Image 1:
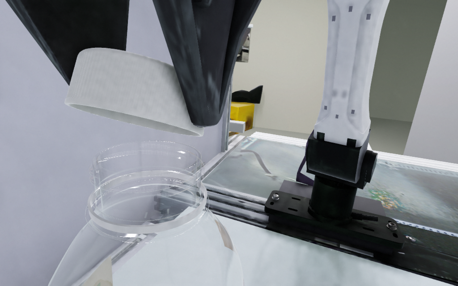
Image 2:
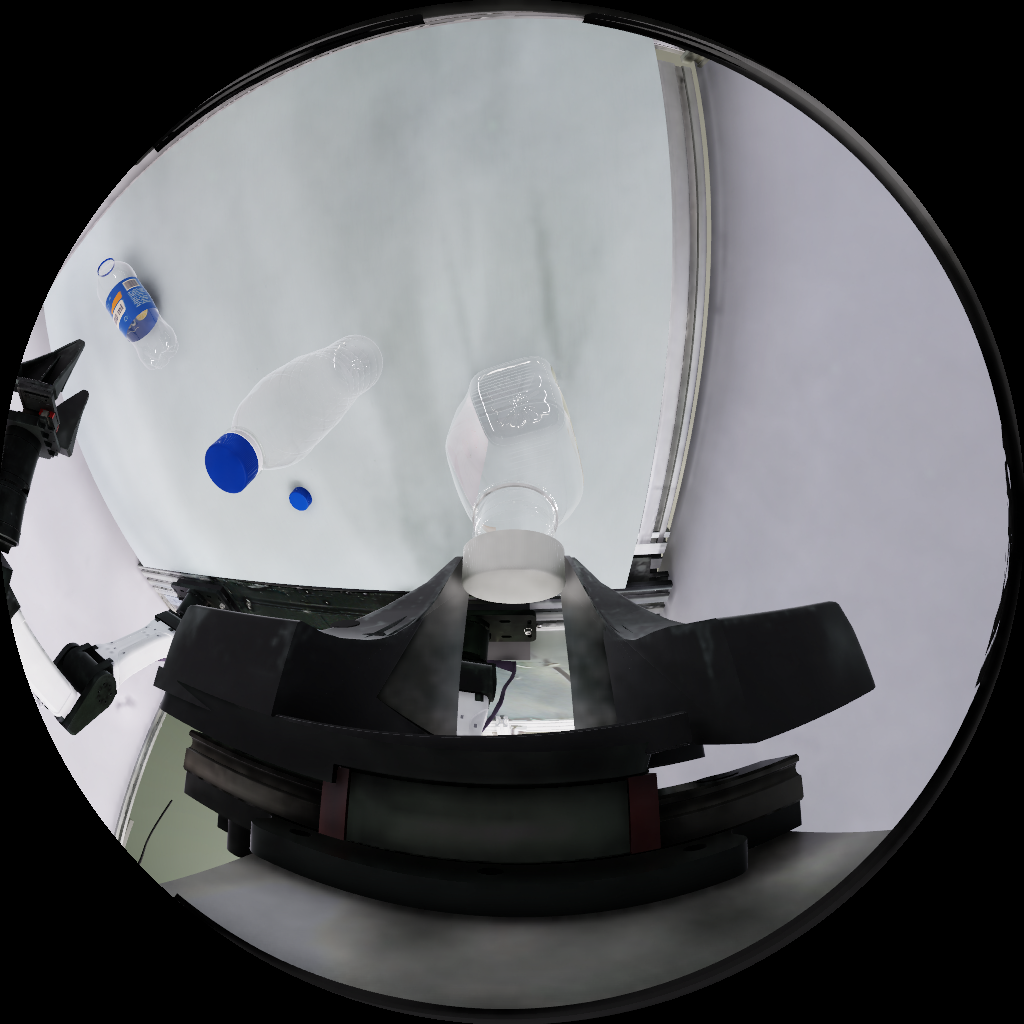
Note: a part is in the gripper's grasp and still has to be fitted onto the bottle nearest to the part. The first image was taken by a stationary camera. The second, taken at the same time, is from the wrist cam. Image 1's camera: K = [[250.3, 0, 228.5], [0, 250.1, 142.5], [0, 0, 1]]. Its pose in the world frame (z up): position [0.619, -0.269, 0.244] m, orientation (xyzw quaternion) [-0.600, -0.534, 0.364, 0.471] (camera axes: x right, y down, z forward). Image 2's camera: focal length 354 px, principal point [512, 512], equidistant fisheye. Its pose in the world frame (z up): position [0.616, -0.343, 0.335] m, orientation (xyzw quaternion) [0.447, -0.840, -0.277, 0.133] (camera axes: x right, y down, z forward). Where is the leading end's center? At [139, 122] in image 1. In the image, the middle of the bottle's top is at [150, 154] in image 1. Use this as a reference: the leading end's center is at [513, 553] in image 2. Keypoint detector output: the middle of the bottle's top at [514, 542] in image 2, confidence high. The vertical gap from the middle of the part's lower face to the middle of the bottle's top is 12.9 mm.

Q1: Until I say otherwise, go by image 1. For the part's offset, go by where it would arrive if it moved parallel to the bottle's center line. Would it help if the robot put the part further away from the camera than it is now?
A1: Yes
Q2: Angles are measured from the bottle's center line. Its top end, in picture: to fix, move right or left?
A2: left
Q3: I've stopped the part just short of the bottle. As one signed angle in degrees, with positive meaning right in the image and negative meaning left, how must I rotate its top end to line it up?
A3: -14°
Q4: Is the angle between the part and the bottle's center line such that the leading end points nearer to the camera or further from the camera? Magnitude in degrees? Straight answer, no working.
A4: Nearer, 17°
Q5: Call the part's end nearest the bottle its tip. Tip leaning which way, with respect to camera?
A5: Toward the camera.
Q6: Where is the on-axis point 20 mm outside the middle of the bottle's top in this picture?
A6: [148, 99]
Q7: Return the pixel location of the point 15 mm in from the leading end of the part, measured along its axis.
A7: [149, 79]
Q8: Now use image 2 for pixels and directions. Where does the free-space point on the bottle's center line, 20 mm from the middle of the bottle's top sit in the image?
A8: [513, 573]
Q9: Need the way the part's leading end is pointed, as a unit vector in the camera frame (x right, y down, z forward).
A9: [0.01, -0.85, 0.53]
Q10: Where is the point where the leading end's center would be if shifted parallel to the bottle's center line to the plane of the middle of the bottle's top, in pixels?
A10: [514, 534]
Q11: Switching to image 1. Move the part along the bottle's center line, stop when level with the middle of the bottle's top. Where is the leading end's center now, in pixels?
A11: [141, 158]
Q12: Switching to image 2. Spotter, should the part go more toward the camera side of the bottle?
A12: No
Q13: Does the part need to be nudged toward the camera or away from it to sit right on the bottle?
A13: Away from it
